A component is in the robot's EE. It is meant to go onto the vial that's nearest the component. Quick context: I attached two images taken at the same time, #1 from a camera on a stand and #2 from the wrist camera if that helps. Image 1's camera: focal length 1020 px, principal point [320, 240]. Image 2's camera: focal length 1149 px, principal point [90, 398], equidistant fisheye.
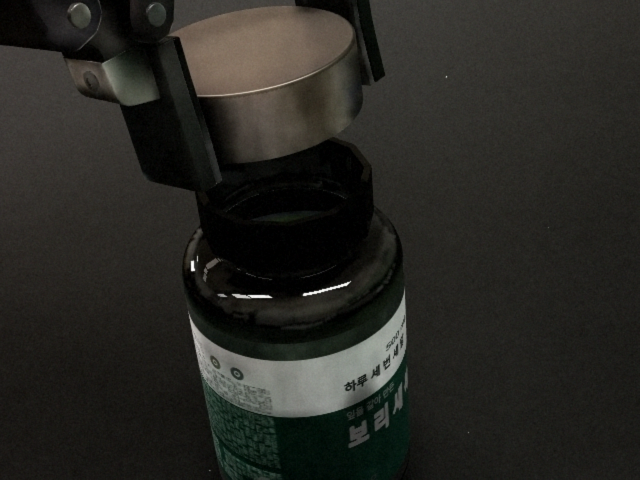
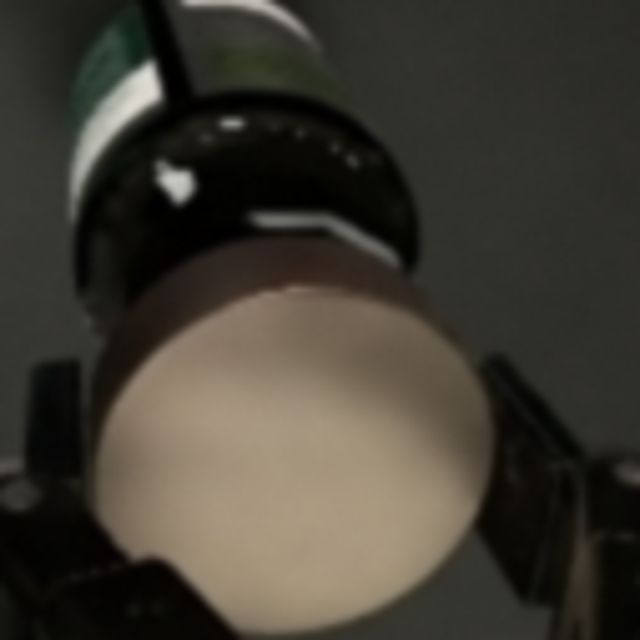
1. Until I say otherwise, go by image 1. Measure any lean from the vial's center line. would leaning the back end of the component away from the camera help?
no
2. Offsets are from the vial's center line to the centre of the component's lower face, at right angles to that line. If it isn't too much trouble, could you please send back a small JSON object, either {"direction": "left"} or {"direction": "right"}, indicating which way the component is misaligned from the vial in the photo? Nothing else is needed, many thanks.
{"direction": "left"}
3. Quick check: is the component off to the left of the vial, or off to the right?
It's off to the left.
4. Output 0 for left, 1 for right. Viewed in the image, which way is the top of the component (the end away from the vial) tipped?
0
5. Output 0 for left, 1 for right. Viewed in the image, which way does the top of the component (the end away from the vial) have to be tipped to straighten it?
1
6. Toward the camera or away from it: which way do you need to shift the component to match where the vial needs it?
Away
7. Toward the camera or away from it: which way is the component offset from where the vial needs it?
Toward
